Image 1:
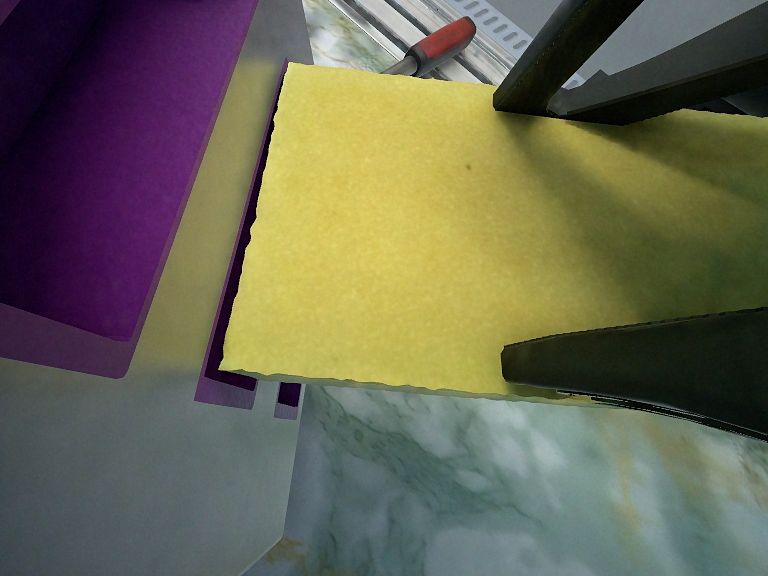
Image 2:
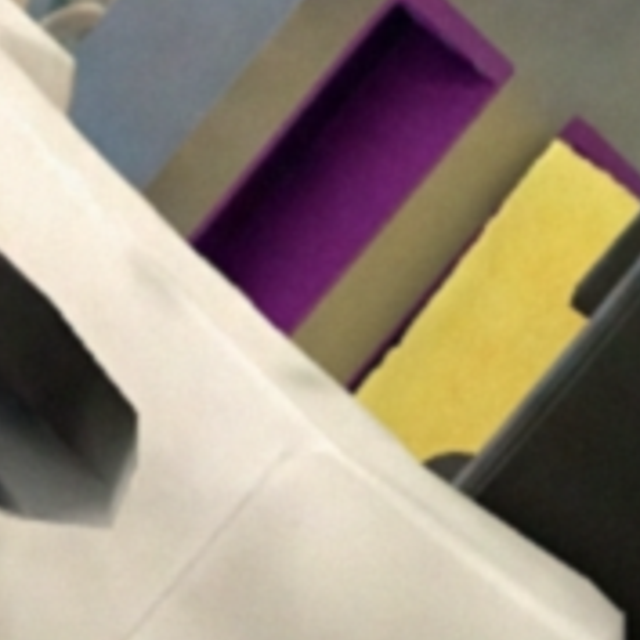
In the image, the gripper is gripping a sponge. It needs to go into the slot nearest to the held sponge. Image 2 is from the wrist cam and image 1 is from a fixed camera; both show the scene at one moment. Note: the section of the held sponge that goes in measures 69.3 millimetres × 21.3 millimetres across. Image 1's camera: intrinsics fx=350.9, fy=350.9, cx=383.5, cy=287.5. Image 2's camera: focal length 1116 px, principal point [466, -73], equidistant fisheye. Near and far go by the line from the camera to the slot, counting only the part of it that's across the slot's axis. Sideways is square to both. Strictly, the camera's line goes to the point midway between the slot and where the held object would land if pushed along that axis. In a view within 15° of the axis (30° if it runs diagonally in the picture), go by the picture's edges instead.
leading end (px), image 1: [270, 216]
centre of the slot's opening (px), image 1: [269, 223]
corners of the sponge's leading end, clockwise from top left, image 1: [287, 59], [301, 131], [252, 381], [213, 368]
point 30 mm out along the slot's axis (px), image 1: [403, 230]
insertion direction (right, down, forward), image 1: [-1.00, -0.06, 0.03]
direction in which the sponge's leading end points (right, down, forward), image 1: [-1.00, -0.09, -0.03]
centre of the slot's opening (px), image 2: [463, 332]
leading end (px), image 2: [459, 327]
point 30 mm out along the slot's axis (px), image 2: [561, 444]
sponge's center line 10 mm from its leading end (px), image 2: [492, 364]
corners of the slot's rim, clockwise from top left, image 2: [563, 135], [638, 197], [373, 500], [279, 463]
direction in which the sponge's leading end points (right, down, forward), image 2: [-0.52, -0.32, 0.79]
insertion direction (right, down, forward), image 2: [-0.47, -0.28, 0.83]
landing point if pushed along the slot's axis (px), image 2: [457, 325]
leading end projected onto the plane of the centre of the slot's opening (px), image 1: [267, 216]
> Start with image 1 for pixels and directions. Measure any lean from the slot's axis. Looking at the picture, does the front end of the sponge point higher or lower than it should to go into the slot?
higher
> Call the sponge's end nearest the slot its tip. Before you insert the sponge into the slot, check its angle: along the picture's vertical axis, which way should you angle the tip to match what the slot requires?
Down
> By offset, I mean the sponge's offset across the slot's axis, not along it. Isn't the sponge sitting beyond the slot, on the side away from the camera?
No
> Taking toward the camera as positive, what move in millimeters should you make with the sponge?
-1.5 mm
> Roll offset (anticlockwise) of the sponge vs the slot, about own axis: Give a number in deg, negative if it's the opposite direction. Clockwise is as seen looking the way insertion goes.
3.1
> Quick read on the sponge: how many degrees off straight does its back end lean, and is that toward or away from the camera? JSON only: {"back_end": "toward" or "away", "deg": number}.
{"back_end": "away", "deg": 3.4}
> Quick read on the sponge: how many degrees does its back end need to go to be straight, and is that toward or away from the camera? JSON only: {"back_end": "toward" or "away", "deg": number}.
{"back_end": "toward", "deg": 3.4}
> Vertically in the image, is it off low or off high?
High
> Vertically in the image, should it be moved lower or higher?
Lower
